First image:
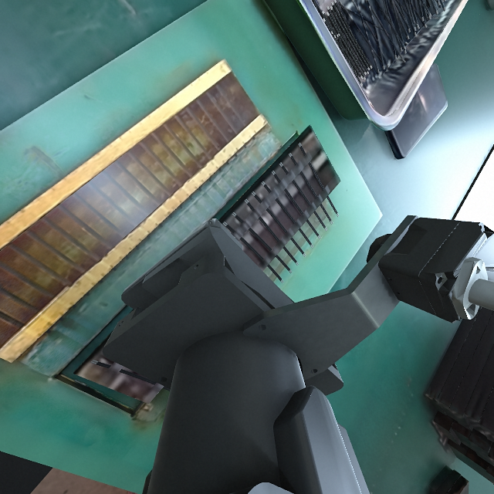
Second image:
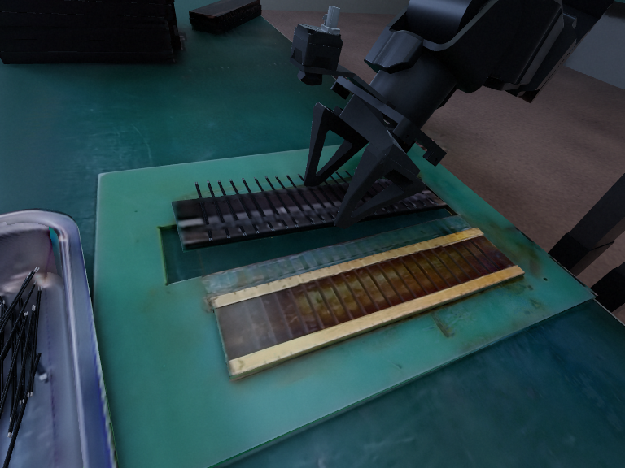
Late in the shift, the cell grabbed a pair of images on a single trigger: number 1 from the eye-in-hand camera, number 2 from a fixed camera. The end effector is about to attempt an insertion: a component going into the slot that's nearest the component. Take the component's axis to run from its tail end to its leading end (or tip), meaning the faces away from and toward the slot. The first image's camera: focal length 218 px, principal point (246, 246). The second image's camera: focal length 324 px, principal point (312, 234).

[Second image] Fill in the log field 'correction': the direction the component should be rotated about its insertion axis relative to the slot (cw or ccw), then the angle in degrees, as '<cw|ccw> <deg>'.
cw 1.7

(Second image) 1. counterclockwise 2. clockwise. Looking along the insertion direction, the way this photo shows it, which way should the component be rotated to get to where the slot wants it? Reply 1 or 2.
2

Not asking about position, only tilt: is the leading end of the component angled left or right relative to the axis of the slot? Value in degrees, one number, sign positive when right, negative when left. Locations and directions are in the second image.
-2.2

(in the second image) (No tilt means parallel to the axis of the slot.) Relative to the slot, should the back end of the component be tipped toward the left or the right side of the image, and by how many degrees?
Toward the left side, 2.2 degrees

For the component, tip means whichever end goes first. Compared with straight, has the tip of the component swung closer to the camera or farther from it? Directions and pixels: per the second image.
closer

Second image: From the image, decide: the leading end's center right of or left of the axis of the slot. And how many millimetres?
Right, 0.7 mm

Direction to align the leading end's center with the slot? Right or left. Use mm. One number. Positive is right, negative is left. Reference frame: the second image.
-0.7

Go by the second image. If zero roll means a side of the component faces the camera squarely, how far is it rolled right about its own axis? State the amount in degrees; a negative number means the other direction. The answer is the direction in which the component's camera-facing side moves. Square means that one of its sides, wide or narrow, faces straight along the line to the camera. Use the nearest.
34.3

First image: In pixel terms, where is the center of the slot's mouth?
(224, 255)

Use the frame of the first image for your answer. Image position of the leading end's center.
(231, 258)

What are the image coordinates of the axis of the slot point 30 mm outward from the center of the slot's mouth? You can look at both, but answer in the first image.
(237, 259)

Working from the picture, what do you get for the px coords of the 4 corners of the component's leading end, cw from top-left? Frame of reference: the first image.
(308, 125), (338, 181), (148, 401), (73, 370)

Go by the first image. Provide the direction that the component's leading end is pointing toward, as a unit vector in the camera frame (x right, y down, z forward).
[-0.43, -0.20, 0.88]

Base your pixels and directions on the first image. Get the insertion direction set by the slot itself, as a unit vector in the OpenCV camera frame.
[-0.44, -0.07, 0.89]

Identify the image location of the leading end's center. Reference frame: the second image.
(325, 206)

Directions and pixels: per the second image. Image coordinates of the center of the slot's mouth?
(322, 220)

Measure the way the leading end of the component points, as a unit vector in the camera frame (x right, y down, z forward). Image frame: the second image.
[-0.16, 0.78, 0.61]

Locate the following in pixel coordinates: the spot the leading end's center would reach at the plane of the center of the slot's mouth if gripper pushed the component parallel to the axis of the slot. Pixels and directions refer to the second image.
(323, 220)

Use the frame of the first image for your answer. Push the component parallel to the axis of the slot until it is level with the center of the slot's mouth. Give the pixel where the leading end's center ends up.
(223, 255)
